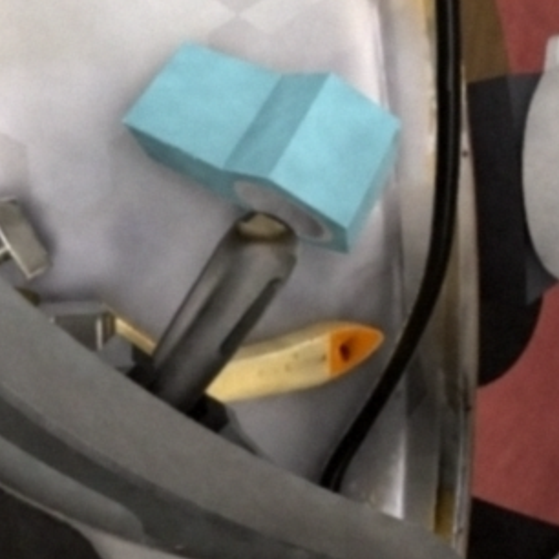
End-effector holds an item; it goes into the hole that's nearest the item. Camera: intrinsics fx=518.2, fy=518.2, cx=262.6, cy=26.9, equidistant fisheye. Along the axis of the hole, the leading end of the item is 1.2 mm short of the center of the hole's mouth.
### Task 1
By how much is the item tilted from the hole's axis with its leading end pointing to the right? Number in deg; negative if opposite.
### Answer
+1
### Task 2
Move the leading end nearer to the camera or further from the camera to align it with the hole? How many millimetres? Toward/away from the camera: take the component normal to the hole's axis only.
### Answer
Unclear from this view: probably between 9.0 mm nearer and 2.0 mm further. A closer look or another angle would help.
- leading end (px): (279, 219)
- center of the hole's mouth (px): (281, 213)
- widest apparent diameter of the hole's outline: 95 px
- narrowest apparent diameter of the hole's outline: 25 px
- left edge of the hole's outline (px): (240, 189)
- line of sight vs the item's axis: 76°
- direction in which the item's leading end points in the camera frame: [0.51, -0.69, 0.50]
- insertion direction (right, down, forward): [0.50, -0.70, 0.52]
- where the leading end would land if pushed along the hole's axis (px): (281, 216)
